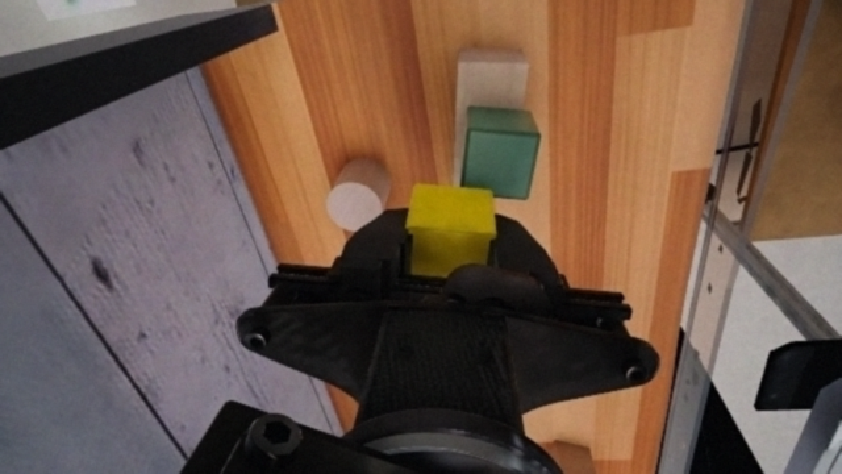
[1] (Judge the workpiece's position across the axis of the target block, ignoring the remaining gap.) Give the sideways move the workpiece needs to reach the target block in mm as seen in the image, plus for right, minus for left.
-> +19 mm
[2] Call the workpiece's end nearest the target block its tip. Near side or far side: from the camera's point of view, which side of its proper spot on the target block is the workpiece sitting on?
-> Far side
